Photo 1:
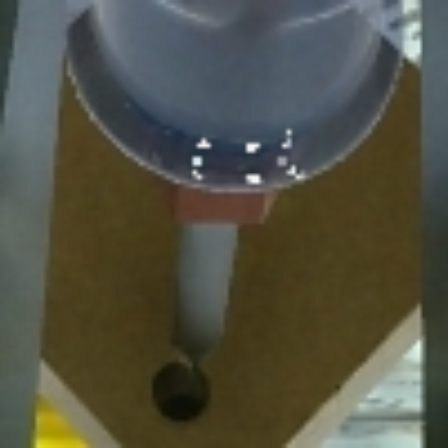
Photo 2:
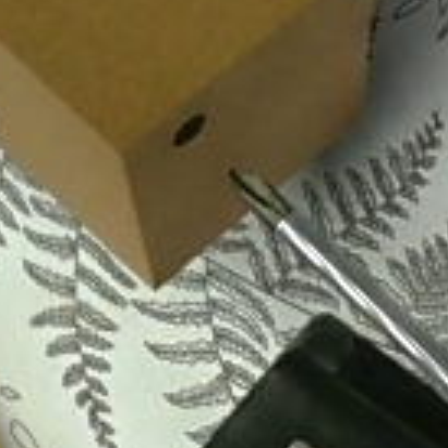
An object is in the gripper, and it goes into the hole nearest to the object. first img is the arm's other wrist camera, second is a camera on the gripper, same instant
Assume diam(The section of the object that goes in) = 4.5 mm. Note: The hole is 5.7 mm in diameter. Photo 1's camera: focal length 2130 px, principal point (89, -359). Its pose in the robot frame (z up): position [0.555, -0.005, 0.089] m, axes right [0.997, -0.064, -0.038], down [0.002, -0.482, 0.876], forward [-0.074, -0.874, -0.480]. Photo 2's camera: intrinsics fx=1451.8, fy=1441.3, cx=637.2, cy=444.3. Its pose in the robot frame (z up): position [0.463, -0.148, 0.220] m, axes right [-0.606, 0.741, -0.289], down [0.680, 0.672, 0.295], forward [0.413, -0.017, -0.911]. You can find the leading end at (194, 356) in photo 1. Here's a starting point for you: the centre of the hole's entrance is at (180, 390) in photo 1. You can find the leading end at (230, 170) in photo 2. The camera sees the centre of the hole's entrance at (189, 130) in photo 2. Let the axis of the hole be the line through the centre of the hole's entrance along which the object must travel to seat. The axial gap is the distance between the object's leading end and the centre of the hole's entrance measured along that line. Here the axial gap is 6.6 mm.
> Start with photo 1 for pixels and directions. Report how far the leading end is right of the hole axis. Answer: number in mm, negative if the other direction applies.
1.4
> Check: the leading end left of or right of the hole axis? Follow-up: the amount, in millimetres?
right, 1.4 mm
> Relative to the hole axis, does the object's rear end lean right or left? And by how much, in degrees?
right, 2 degrees
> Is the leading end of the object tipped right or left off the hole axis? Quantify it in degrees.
left, 2 degrees
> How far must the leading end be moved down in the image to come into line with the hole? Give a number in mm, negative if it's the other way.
2.1
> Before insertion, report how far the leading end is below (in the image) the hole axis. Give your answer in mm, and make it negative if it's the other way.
-2.1
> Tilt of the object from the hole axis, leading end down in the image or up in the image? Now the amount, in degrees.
down, 4 degrees
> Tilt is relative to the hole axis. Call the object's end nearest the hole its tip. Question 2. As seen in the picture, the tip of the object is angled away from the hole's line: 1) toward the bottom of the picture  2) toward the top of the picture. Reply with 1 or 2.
1
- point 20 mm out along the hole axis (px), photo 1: (178, 351)
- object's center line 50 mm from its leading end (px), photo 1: (213, 188)
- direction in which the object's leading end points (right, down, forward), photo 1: [0.01, 0.54, 0.84]
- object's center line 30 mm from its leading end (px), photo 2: (398, 326)
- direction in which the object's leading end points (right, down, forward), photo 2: [-0.73, -0.68, -0.06]
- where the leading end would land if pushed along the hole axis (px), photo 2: (193, 136)
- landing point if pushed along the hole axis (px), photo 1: (194, 368)
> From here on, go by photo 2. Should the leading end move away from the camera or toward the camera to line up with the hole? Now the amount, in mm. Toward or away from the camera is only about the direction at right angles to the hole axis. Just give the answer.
toward, 2.5 mm
